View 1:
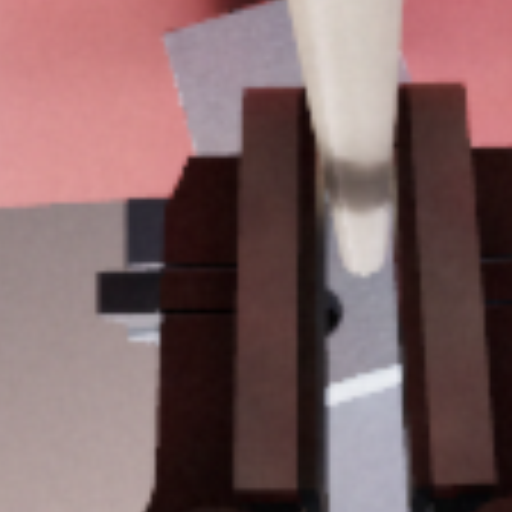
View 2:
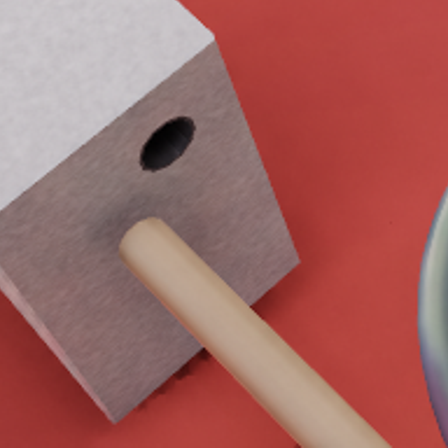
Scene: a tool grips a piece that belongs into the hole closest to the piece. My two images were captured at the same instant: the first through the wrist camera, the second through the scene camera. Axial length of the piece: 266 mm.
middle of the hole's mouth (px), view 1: (315, 312)
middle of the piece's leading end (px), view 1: (363, 252)
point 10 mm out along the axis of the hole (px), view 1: (313, 304)
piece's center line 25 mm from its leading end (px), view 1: (361, 232)
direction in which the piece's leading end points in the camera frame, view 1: [-0.04, 0.08, 1.00]
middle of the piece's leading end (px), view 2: (139, 238)
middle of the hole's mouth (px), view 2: (167, 144)
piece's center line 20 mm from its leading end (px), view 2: (243, 343)
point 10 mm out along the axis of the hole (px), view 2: (218, 195)
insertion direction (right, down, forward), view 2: [-0.67, -0.55, 0.51]
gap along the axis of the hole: 4.1 mm
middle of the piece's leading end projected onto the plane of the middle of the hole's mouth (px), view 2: (119, 216)
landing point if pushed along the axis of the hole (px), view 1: (363, 256)

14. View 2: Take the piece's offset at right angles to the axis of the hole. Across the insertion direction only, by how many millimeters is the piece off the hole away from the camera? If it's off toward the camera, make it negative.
+4.4 mm

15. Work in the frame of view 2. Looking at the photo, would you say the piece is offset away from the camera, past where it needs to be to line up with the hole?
Yes

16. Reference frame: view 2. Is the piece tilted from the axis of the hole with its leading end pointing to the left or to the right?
left

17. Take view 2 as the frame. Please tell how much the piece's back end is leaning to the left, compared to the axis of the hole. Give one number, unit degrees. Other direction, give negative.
-2

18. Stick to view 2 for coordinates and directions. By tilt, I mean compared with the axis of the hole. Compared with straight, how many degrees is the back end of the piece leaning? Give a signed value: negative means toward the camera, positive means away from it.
-2°

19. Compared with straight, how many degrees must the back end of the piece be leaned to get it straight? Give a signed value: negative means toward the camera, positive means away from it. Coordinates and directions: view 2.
+2°
